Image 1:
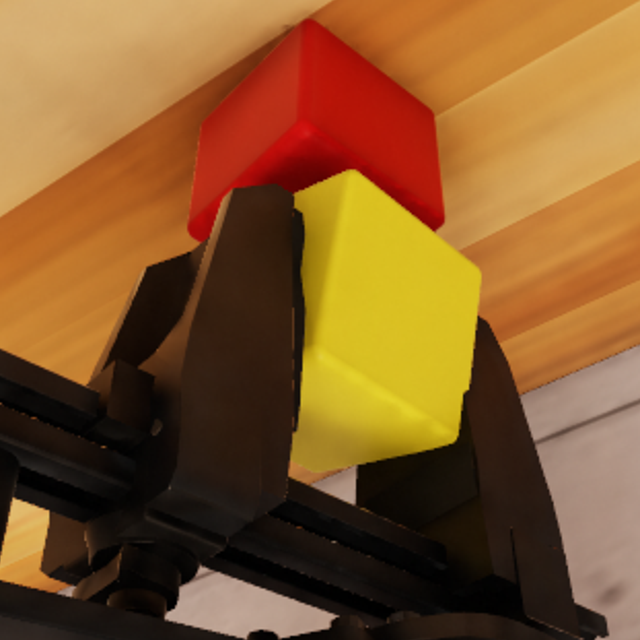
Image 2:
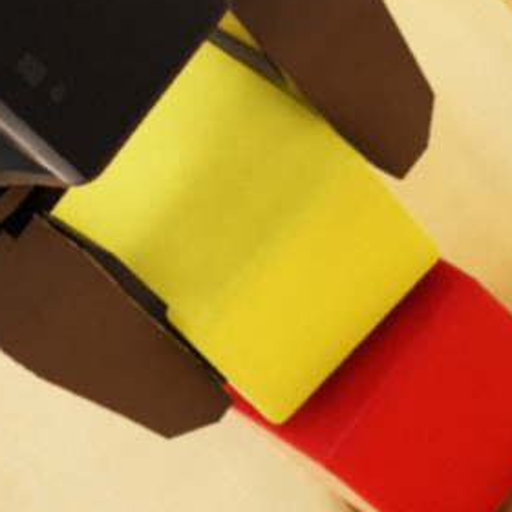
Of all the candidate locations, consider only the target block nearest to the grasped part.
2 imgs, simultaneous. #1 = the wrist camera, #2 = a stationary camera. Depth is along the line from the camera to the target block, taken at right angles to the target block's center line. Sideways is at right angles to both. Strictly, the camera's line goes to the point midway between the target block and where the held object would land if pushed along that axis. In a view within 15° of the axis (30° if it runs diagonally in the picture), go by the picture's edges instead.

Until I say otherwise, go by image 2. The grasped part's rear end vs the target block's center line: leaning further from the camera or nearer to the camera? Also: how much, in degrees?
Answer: Nearer, 15°
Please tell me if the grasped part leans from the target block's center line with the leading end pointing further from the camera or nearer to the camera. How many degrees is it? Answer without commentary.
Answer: Further, 15°
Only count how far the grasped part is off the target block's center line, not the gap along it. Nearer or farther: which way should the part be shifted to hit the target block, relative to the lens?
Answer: Nearer
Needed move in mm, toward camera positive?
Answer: 5 mm
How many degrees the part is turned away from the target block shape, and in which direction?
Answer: 6° clockwise
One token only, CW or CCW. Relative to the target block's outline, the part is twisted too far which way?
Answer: CW
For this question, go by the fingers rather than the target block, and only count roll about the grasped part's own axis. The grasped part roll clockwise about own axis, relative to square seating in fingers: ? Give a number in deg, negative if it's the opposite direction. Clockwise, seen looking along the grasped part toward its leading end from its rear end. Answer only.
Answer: +6
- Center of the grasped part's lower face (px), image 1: [348, 247]
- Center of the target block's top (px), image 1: [316, 231]
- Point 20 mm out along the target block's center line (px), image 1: [316, 328]
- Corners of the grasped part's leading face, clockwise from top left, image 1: [211, 225], [352, 161], [485, 268], [345, 314]
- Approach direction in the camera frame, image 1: [-0.04, -0.77, 0.64]
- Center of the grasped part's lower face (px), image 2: [289, 276]
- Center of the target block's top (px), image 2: [330, 327]
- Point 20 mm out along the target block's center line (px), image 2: [242, 247]
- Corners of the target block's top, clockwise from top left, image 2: [334, 192], [473, 275], [327, 467], [192, 377]
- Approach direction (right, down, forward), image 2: [0.56, 0.52, 0.65]
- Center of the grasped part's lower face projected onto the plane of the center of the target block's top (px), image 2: [316, 300]
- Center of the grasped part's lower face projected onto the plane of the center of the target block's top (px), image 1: [347, 219]
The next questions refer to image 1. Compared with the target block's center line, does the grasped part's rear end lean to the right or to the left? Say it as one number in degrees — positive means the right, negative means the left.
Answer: -9
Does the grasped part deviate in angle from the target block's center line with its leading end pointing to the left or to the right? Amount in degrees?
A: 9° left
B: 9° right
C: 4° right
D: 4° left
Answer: B
